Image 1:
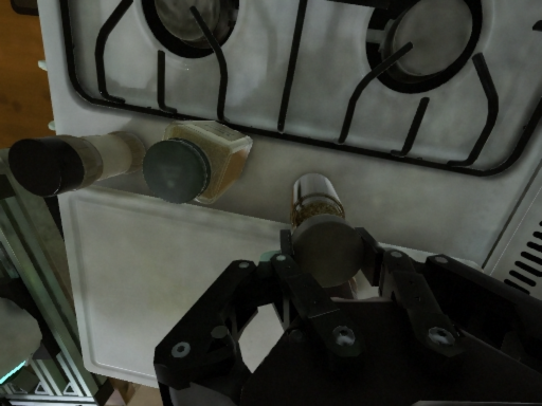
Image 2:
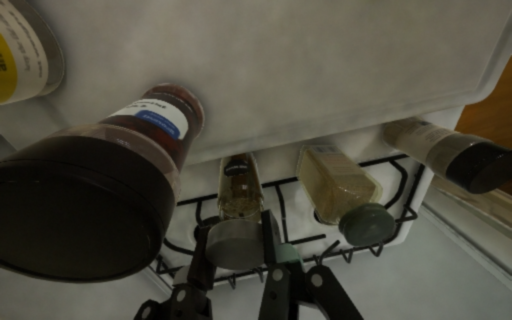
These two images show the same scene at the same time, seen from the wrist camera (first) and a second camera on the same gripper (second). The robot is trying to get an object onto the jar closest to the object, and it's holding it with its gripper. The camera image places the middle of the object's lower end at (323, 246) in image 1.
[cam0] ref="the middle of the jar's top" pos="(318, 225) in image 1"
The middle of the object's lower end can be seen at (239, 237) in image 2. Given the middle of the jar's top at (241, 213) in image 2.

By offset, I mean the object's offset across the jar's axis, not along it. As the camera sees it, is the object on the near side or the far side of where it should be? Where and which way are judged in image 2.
the near side

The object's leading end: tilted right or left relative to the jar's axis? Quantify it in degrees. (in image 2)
Right, 5 degrees

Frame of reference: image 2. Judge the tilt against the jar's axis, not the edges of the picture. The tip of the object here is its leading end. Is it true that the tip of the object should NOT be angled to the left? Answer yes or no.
no

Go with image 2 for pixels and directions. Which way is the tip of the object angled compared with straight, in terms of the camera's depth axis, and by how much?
Toward the camera, 5°

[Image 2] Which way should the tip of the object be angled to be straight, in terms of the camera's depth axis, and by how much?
Away from the camera, 5°

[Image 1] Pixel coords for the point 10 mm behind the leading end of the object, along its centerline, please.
(326, 253)

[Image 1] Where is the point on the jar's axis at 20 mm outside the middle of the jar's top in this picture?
(320, 237)

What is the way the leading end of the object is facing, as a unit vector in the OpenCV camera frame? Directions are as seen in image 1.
[0.01, -0.28, 0.96]

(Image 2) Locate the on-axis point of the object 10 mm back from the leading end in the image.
(238, 250)

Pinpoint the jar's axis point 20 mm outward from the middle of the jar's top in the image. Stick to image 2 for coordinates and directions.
(243, 233)

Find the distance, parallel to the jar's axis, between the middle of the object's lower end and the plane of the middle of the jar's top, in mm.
24.8 mm

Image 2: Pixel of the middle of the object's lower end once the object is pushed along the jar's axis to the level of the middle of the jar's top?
(238, 211)

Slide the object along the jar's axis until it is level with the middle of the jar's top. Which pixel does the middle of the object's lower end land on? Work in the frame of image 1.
(320, 229)

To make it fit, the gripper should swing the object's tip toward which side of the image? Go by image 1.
Right

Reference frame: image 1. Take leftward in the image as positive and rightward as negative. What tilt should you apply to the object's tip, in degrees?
-7°
